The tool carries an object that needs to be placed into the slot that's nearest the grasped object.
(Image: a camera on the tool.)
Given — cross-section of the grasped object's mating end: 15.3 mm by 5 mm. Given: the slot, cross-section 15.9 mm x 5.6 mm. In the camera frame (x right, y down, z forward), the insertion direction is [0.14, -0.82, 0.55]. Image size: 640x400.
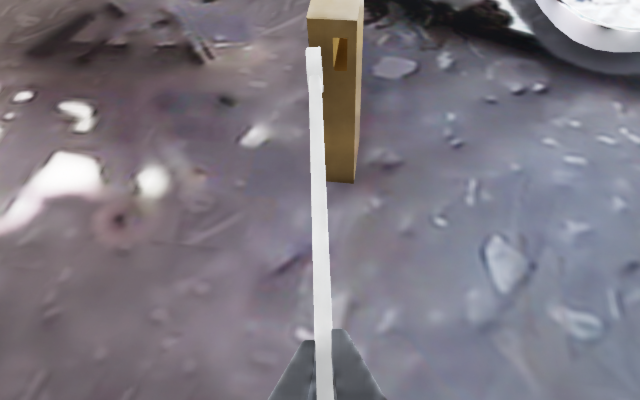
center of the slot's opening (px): (340, 55)
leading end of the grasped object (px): (314, 56)
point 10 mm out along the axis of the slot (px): (337, 71)
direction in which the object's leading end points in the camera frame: [-0.03, -0.83, 0.56]
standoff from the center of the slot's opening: 16.5 mm
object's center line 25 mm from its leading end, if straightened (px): (303, 105)
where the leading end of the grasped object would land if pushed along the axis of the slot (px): (320, 27)
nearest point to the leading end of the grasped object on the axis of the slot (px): (335, 83)

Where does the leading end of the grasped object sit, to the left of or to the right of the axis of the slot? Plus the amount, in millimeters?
9.5 mm left

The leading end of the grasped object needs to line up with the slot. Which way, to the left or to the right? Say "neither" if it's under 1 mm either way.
right

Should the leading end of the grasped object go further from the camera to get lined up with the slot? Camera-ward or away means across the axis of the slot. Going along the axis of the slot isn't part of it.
yes

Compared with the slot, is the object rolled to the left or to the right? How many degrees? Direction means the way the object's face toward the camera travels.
1 degree left

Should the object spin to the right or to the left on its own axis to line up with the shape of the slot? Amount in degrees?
1 degree right

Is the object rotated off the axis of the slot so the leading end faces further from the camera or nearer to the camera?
further

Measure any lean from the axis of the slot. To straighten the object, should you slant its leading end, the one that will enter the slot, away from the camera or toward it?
toward
